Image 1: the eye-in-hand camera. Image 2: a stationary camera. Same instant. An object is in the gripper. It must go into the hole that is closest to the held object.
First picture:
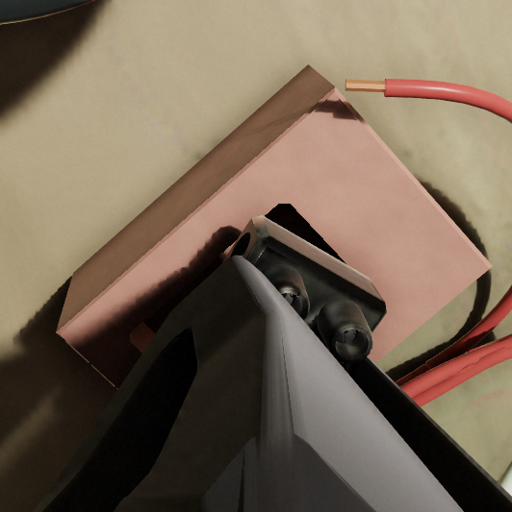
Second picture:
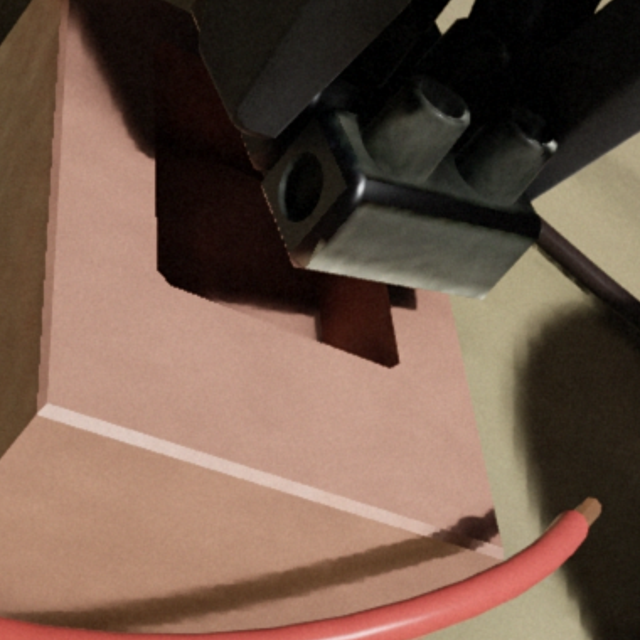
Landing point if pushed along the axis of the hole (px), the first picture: [251, 307]
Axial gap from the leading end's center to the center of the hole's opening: 0.0069 m
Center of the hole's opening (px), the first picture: [253, 317]
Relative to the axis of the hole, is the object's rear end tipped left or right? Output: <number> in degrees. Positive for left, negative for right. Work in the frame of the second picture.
0
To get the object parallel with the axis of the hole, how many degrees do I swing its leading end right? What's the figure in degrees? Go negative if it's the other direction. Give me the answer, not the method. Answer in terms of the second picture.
0
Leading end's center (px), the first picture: [256, 329]
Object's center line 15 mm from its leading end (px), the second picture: [430, 36]
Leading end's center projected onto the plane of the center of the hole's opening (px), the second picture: [287, 210]
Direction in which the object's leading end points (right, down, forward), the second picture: [-0.63, 0.68, 0.37]
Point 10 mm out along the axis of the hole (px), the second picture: [336, 120]
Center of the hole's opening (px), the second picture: [272, 197]
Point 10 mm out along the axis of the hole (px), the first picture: [260, 350]
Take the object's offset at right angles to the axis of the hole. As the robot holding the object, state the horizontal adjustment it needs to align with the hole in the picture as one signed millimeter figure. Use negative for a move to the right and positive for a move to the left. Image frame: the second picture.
+1.7 mm
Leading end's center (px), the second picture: [331, 157]
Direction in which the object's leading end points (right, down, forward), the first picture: [-0.08, -0.22, 0.97]
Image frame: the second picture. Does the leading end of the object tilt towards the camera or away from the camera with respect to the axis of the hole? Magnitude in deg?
Away, 1°
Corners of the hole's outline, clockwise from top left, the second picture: [152, 35], [360, 134], [402, 373], [156, 280]
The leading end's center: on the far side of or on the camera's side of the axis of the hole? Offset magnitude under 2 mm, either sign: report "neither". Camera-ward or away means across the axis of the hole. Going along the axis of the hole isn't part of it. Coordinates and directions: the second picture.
neither
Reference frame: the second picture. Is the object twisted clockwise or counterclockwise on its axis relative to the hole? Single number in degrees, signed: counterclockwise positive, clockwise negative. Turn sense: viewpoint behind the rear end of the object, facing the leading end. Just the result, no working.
16
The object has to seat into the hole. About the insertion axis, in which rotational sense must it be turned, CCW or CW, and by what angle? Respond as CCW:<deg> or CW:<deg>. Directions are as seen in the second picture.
CW:16
